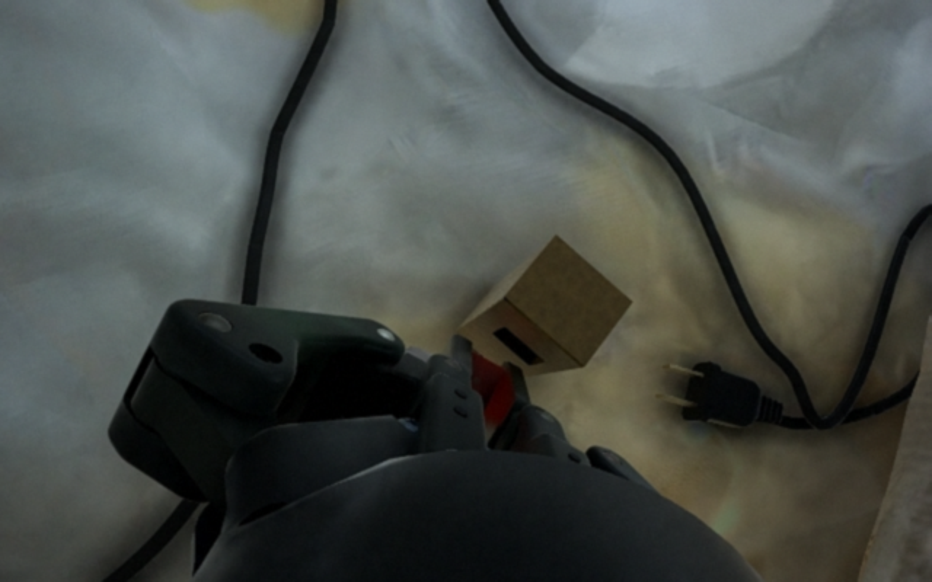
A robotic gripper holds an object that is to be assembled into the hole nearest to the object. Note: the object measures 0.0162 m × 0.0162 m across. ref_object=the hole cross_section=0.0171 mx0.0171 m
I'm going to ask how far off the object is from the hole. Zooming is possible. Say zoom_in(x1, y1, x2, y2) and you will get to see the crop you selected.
zoom_in(430, 290, 580, 440)
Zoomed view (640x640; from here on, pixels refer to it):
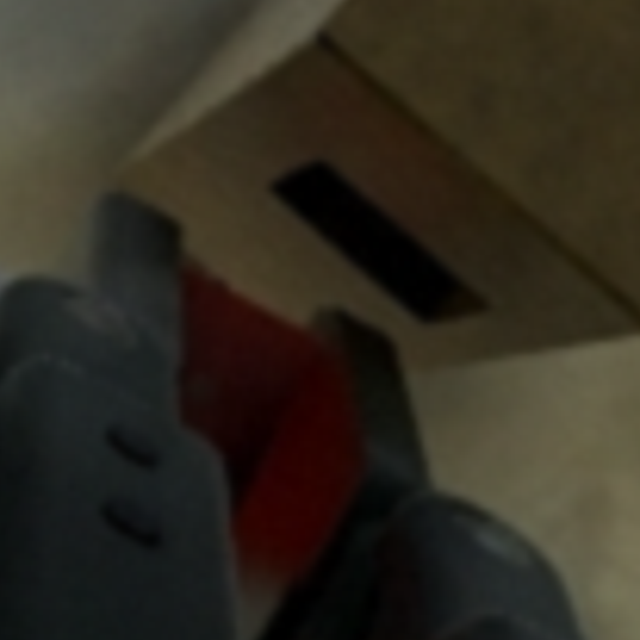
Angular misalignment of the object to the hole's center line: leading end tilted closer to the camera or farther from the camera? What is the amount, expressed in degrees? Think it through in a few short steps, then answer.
If it were straight, the object would be seen about 78° from end-on
It's seen about 78° from end-on
Its tail end leans 78 - 78 = 0°
Answer: 0°
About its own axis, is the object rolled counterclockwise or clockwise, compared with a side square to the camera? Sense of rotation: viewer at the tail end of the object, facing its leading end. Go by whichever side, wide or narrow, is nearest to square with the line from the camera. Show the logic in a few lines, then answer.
Across its leading end, its midline runs from (134, 257) to (311, 354)
Square to the camera, that would run from (132, 259) to (315, 352)
So it's rolled about 9° clockwise
Answer: clockwise
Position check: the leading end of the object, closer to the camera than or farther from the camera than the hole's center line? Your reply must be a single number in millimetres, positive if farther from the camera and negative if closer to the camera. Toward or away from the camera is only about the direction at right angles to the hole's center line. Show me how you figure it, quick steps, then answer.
Leading end at (223, 305), hole at (374, 245)
Gap along the axis ≈ 9.8 mm
Pushed straight in, it lands at (299, 212)
Its miss has a component of 21.4 px farther from the camera
Scale that way ≈ 3.3 px/mm
Offset = 21.4 / 3.3 = 6.5 mm
Answer: +6.5
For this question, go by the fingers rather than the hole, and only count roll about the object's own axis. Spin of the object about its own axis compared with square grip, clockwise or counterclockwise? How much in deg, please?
1° counterclockwise
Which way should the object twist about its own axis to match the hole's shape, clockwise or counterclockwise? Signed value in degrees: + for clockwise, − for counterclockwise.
+1
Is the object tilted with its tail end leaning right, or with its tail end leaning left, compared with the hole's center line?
right
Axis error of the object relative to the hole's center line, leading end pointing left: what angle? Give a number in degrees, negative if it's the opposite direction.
+12
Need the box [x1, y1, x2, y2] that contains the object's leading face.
[115, 243, 340, 362]
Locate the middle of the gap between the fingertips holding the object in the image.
(185, 369)
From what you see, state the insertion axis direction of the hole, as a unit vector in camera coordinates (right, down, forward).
[0.63, -0.73, 0.28]
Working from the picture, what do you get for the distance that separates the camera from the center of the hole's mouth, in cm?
18.5 cm
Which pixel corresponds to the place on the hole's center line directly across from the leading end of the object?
(296, 342)
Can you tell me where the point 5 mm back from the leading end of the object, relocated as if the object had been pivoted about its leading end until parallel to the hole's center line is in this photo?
(183, 354)
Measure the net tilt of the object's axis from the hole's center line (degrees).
12
